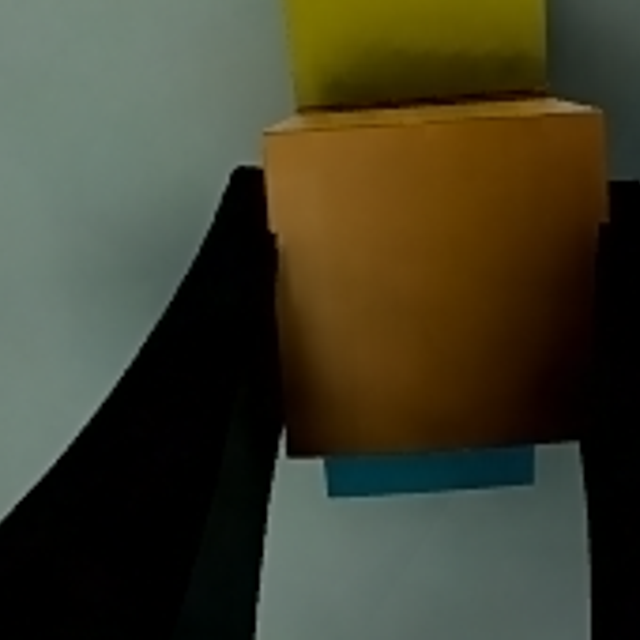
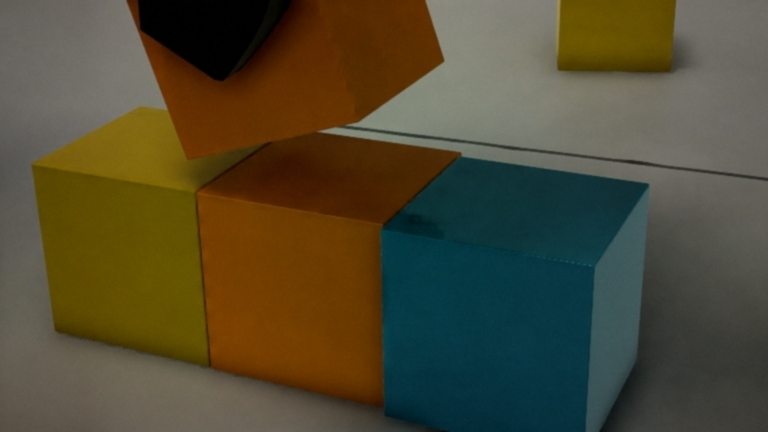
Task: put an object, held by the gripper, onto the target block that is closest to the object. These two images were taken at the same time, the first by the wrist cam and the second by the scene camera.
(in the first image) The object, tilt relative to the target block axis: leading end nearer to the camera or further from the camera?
Further
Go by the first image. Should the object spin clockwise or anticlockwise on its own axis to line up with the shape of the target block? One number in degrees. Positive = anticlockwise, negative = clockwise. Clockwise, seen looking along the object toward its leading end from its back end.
0.9
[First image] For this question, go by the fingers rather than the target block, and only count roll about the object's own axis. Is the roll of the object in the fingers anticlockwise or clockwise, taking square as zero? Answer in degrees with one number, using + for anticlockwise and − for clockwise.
5.4
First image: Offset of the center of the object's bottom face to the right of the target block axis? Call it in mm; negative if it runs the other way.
-0.1
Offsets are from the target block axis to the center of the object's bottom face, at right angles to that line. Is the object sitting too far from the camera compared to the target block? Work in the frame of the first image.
No
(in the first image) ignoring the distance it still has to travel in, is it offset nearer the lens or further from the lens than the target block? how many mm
nearer the lens, 2.6 mm
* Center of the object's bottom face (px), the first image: [431, 237]
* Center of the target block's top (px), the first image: [429, 214]
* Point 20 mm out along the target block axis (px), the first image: [436, 275]
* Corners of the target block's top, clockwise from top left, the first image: [293, 109], [549, 88], [552, 309], [319, 327]
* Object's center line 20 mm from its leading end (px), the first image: [436, 261]
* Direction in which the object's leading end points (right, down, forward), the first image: [0.08, -0.08, 0.99]
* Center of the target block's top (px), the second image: [333, 171]
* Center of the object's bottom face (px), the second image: [319, 110]
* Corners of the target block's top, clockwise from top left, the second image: [194, 192], [292, 127], [463, 151], [384, 224]
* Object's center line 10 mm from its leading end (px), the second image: [302, 62]
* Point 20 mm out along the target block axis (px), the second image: [330, 76]
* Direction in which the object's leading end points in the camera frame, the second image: [0.31, 0.92, 0.25]
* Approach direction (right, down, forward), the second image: [0.02, 0.91, 0.40]
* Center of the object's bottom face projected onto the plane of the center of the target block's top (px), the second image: [321, 170]
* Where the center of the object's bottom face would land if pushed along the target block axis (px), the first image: [427, 200]
